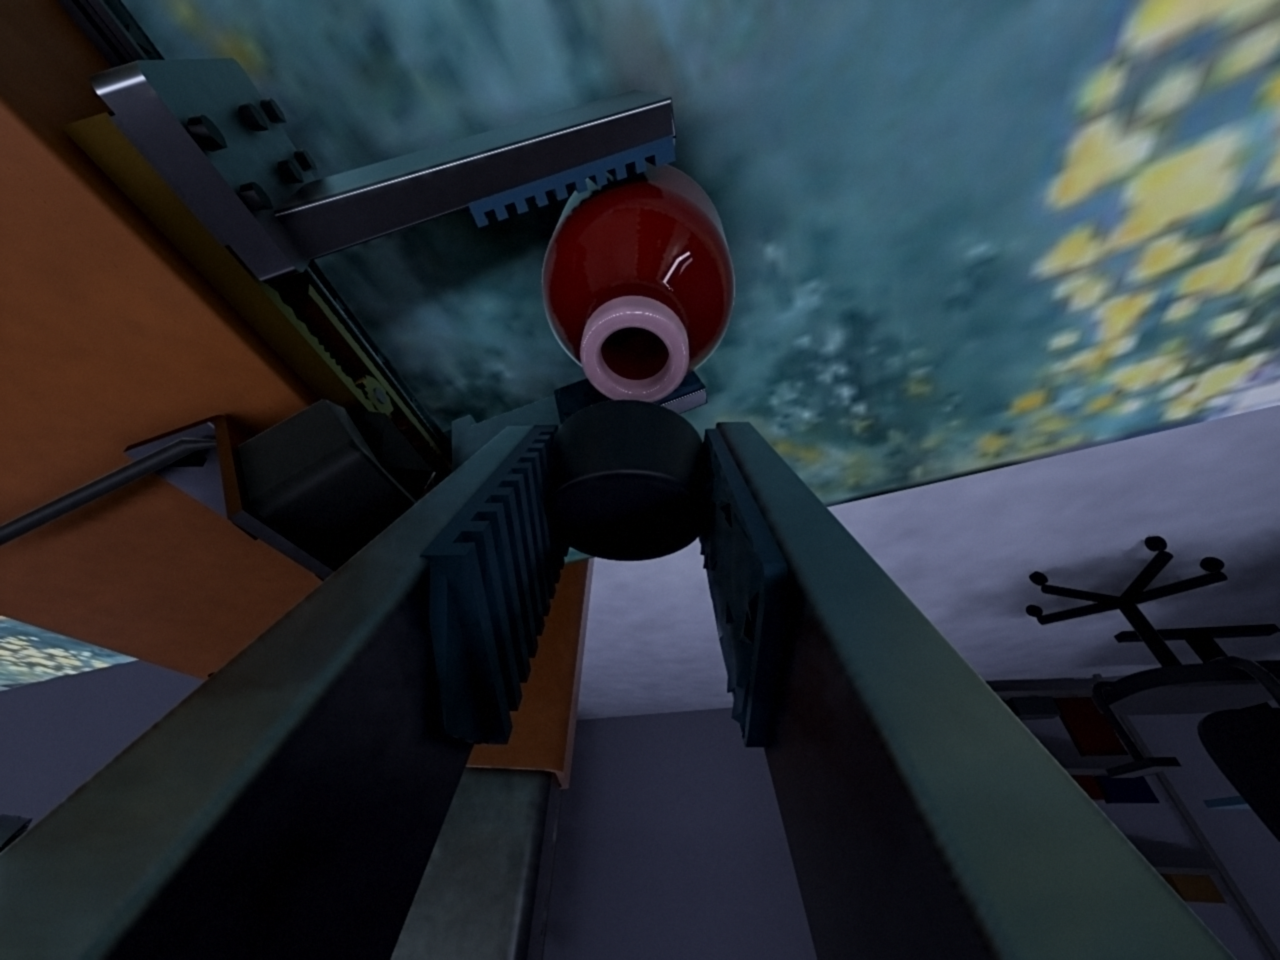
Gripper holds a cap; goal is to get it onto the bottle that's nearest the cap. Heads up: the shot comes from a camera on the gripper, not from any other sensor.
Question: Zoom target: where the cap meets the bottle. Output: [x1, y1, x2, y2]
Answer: [380, 250, 740, 610]
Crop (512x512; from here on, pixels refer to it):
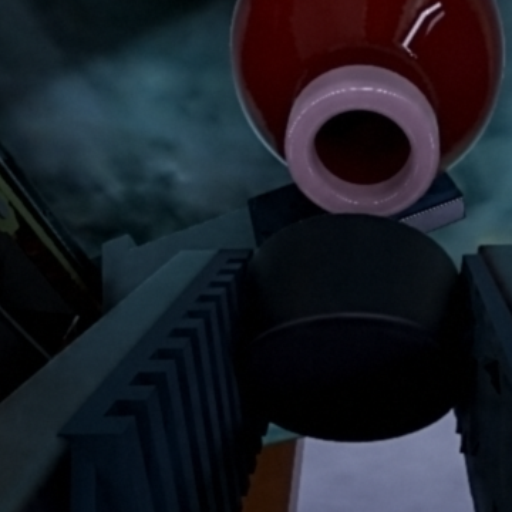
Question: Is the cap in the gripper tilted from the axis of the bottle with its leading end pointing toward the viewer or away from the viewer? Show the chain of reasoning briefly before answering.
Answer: If it were straight, the cap would be seen about 46° from end-on
It's seen about 48° from end-on
Its rear end leans 48 - 46 = 2° away from the viewer, so its leading end points toward the viewer
So: Toward
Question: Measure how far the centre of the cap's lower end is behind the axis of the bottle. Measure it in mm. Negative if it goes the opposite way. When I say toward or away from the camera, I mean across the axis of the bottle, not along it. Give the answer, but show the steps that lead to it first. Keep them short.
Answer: Leading end at x=353, y=293, bottle at x=360, y=160
Gap along the axis ≈ 21.9 mm
Pushed straight on, it lands at x=360, y=185
Its miss has a component of 24.5 px away from the viewer
Scale that way ≈ 5.94 px/mm
Offset = 24.5 / 5.94 = 4.1 mm
So: 4.1
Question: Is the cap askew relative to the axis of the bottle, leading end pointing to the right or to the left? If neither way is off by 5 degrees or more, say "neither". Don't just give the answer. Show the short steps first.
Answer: Leading end at x=353, y=293
10 mm back along its center line: x=350, y=360
If it were straight, that would be at x=349, y=358
The difference has a component of 1.5 px to the right
At about 9.03 px/mm, that's 1.5 / 9.03 = 0.2 mm
Its rear end leans asin(0.2 / 10) = 1° that way, so its leading end points to the left
So: neither
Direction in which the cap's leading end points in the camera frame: [0.01, -0.78, 0.63]
